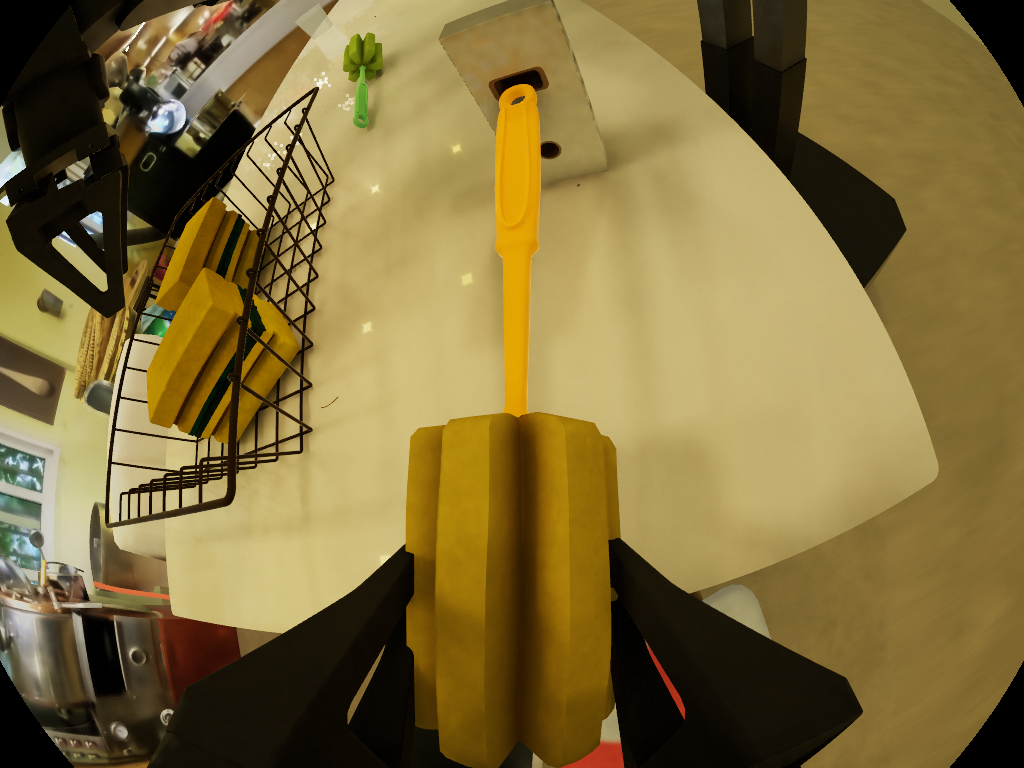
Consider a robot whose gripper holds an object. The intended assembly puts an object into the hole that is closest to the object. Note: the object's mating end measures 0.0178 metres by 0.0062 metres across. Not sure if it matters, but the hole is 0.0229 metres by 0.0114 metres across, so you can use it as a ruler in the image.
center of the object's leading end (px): (518, 88)
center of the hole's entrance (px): (518, 84)
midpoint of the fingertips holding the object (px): (514, 551)
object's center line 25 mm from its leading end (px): (517, 114)
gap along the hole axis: 1.4 mm
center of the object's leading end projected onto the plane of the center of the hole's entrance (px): (518, 87)
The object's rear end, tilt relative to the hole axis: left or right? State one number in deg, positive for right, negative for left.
0
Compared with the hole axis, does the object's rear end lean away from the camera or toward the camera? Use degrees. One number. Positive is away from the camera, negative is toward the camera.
0
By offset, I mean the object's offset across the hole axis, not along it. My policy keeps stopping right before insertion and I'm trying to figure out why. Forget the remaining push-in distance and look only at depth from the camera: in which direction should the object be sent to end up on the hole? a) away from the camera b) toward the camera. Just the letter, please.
b
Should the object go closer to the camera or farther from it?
Closer
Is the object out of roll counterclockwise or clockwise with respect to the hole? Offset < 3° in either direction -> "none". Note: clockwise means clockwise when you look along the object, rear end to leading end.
none
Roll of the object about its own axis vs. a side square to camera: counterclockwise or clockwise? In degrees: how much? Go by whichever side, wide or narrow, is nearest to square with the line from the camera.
counterclockwise, 22°
